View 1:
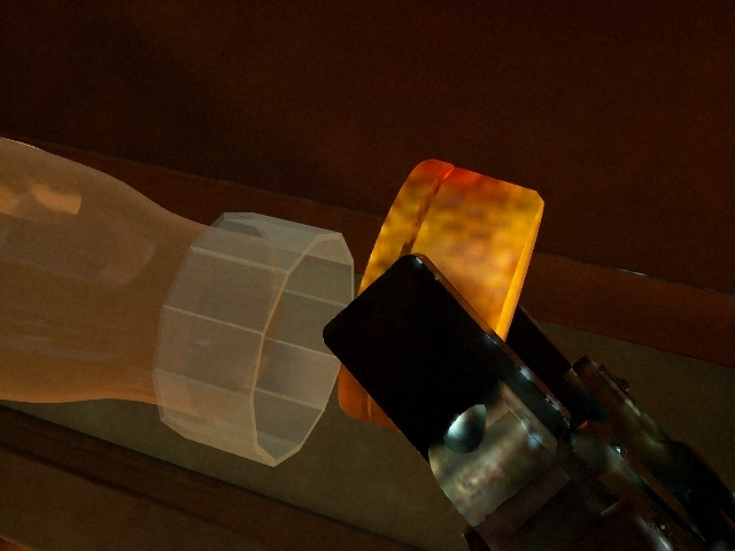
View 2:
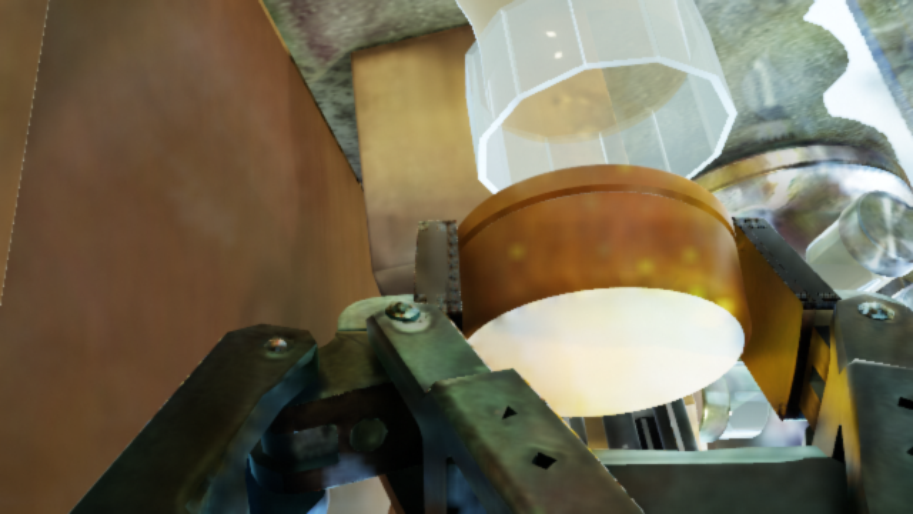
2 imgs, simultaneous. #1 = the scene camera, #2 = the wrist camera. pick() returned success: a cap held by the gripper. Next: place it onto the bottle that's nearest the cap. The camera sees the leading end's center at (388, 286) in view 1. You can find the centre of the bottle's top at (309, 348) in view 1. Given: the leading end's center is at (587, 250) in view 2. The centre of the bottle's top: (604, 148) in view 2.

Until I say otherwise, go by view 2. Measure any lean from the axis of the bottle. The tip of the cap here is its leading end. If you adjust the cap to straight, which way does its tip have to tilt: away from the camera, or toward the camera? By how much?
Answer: Toward the camera, 6 degrees
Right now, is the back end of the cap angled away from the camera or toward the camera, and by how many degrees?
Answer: Toward the camera, 6 degrees
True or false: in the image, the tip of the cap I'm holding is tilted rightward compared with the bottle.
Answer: True
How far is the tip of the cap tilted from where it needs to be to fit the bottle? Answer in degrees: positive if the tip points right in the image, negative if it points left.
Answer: +5°
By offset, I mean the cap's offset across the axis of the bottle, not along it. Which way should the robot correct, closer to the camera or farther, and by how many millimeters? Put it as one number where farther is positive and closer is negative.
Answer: -14.0 mm
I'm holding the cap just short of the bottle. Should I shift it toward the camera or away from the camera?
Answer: I should shift it toward the camera.
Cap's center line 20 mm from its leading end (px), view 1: (486, 318)
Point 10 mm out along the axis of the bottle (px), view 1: (355, 361)
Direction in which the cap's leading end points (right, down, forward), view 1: [-0.93, -0.31, 0.20]
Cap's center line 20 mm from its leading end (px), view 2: (599, 342)
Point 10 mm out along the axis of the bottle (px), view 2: (615, 193)
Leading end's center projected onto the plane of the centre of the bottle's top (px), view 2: (575, 197)
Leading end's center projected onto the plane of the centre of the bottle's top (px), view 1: (330, 271)
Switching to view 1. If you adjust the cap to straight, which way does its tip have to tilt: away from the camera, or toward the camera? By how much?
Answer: Away from the camera, 7 degrees
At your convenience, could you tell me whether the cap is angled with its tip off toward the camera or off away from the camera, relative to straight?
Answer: Toward
